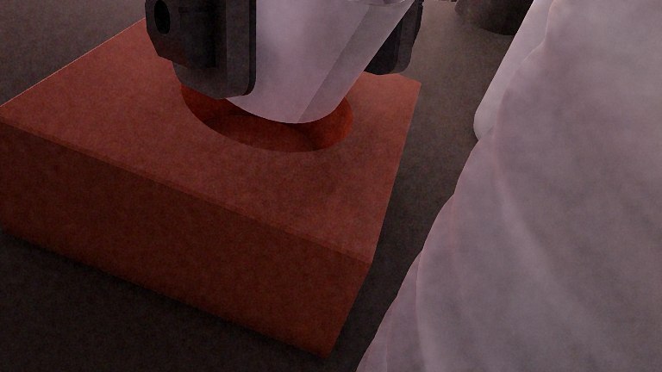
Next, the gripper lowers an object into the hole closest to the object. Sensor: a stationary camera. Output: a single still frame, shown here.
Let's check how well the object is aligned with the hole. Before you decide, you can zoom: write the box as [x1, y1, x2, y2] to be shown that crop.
[100, 0, 400, 300]
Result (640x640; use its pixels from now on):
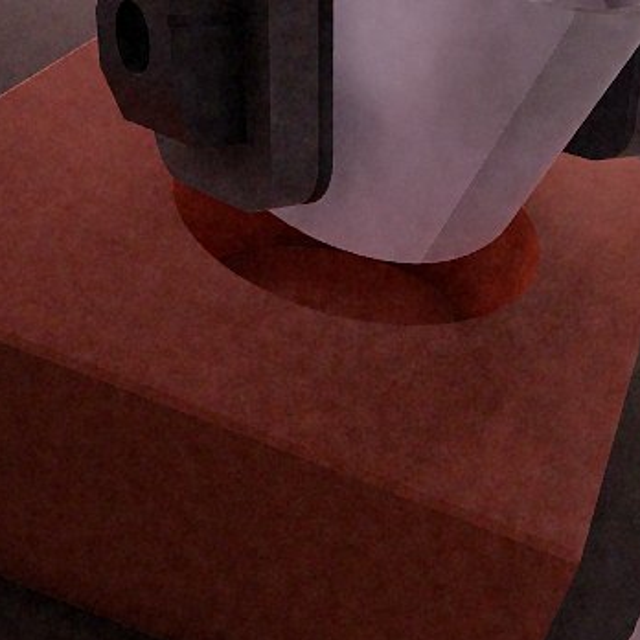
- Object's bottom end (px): x=362, y=141
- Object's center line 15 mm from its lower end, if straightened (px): x=389, y=20
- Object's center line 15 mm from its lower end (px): x=408, y=38
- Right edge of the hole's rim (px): x=542, y=253

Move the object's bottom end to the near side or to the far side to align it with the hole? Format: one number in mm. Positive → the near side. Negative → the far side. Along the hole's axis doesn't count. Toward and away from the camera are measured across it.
3.2

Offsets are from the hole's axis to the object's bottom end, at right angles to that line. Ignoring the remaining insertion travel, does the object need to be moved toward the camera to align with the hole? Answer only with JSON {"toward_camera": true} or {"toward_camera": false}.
{"toward_camera": true}

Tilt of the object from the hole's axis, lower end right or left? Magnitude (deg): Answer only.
Left, 10°

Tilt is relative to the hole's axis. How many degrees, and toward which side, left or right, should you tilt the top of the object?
10 degrees, left
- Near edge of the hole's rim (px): x=341, y=317
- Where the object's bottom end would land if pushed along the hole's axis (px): x=351, y=193

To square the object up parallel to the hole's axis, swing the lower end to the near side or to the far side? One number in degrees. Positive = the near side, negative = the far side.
9
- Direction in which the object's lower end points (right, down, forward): [-0.41, 0.60, 0.69]
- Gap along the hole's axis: 7.1 mm
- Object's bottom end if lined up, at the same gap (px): x=375, y=158
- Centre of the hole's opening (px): x=363, y=210
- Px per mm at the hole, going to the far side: 4.3
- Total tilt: 13°
